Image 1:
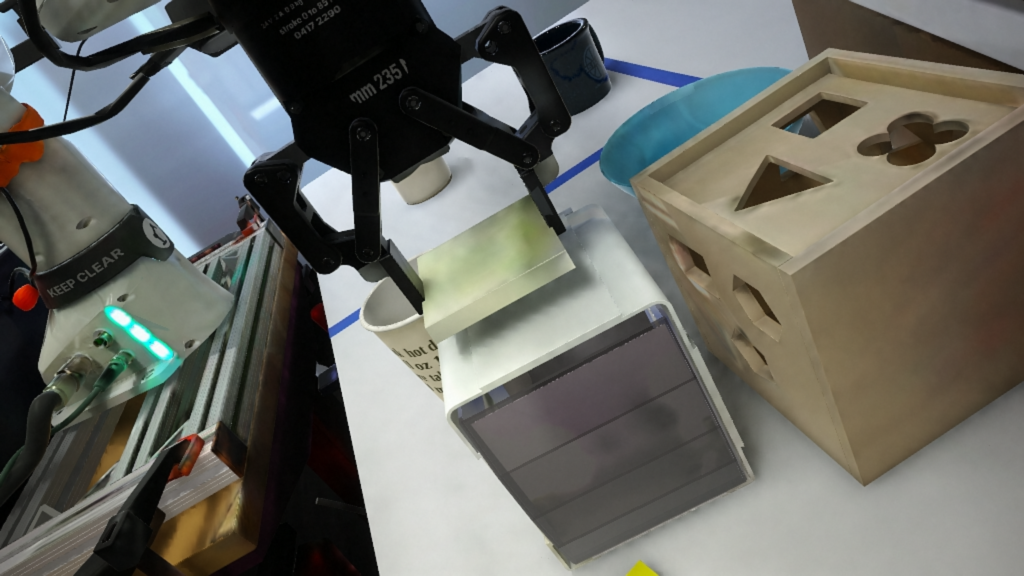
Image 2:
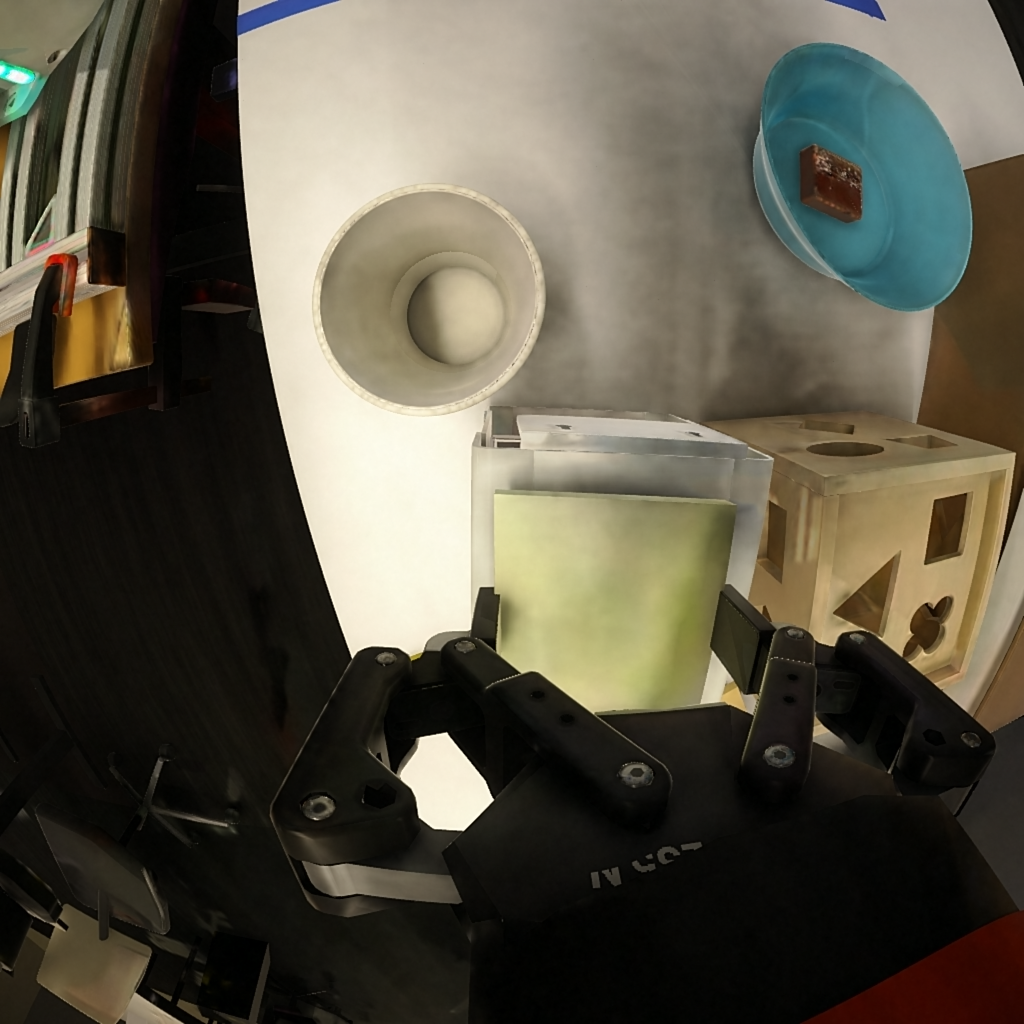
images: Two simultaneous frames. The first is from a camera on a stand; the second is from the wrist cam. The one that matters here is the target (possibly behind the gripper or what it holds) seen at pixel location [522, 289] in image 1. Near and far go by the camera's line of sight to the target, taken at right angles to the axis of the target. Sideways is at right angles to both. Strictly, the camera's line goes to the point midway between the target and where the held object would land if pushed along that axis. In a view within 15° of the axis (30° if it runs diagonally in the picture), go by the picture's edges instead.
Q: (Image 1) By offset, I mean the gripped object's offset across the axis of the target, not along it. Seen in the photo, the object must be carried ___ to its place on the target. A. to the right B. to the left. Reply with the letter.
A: A
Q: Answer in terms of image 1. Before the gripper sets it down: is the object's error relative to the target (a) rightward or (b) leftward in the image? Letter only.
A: b
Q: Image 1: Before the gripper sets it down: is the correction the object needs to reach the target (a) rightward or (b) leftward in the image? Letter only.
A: a
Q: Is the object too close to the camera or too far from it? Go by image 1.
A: Too far
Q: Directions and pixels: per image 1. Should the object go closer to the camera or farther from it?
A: Closer
